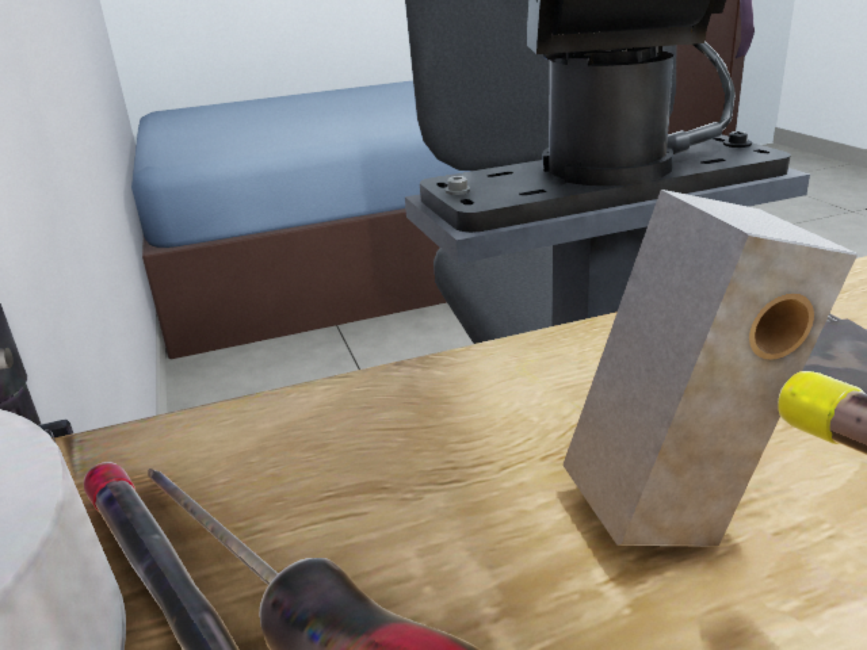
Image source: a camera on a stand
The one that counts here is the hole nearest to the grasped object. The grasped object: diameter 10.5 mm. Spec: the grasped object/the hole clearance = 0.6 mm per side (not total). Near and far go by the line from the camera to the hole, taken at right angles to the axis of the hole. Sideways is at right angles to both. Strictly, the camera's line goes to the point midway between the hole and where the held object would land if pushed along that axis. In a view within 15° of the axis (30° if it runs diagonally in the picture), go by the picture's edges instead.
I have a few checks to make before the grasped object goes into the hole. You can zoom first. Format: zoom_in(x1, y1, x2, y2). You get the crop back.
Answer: zoom_in(647, 220, 867, 440)
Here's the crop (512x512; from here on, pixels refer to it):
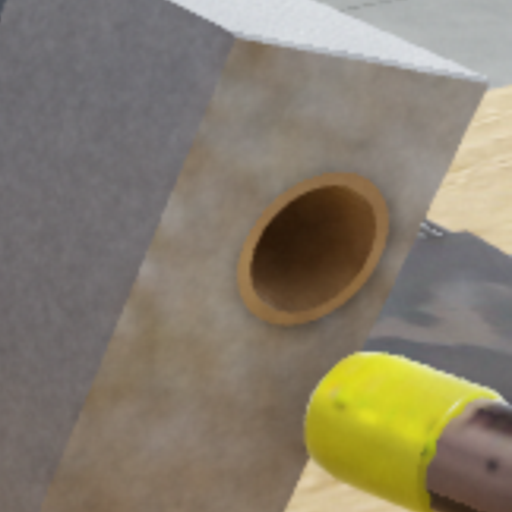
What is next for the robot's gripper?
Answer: Swing the grasped object's back end 14 degrees down in the image and 6 degrees toward the camera, pivoting on its leading end. Shift the grasped object 9.0 mm up in the image. Then push it straight in.
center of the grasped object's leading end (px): [337, 407]
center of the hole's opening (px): [313, 250]
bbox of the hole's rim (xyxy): [250, 185, 375, 312]
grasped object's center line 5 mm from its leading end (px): [396, 430]
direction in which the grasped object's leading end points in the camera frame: [-0.46, -0.26, 0.85]
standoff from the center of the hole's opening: 12.2 mm
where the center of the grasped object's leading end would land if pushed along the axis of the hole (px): [238, 333]
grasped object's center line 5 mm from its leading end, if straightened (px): [382, 441]
